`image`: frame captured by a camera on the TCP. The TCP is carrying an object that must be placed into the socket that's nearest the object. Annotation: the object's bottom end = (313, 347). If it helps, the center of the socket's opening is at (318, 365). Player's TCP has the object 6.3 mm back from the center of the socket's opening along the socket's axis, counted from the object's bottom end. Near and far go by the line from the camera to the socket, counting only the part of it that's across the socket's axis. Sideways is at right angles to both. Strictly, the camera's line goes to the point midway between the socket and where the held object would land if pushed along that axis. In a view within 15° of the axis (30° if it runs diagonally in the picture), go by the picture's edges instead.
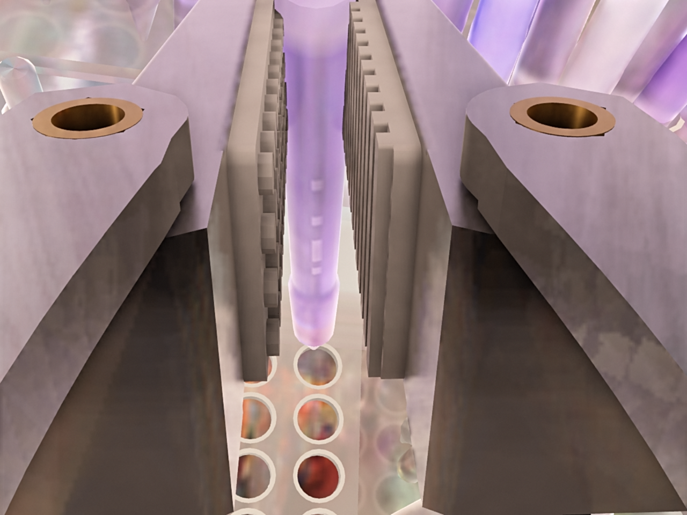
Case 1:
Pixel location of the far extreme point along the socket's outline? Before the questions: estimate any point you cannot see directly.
(326, 347)

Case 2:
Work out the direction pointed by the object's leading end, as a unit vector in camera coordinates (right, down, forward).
[-0.04, 0.43, 0.90]

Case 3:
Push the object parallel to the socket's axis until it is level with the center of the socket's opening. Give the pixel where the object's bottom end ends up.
(310, 354)

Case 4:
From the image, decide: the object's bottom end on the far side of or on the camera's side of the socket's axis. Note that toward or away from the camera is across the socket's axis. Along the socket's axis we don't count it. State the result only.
far side

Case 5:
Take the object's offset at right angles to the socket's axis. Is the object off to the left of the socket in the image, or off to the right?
It's off to the left.

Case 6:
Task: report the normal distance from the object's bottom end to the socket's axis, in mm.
3.7 mm
